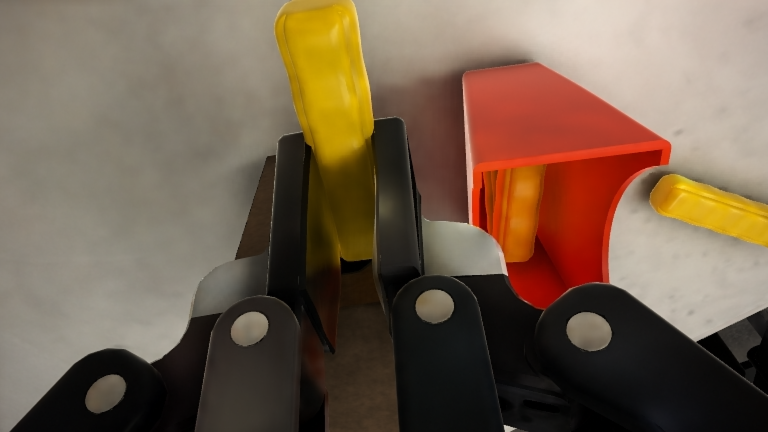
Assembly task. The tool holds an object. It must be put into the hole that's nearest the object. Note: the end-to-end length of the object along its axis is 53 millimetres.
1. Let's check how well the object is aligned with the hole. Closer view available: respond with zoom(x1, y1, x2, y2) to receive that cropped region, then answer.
zoom(210, 0, 590, 380)
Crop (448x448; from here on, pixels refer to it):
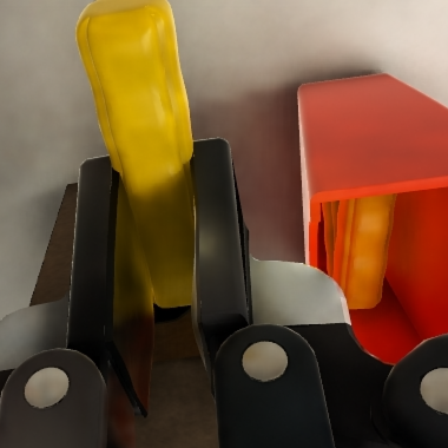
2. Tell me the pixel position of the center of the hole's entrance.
(156, 301)
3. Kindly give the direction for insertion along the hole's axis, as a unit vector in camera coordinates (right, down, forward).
[0.16, 0.81, 0.56]
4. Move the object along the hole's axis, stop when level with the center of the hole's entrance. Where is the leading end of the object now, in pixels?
(188, 310)
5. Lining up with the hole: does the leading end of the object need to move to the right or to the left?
Left
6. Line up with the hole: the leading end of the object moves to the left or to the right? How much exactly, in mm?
Left, 5 mm
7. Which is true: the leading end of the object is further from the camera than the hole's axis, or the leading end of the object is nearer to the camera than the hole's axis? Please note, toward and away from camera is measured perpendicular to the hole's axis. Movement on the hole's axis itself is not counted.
Nearer
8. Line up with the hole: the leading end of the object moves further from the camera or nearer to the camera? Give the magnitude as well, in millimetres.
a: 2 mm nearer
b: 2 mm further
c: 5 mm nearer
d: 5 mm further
d
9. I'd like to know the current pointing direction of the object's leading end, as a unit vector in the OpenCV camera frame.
[0.14, 0.76, 0.63]
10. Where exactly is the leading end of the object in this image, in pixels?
(183, 290)
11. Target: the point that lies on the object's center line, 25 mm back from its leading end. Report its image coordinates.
(157, 177)
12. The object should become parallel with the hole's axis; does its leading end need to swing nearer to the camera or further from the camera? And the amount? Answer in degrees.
Nearer, 5.0 deg
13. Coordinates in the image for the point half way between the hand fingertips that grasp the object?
(164, 193)
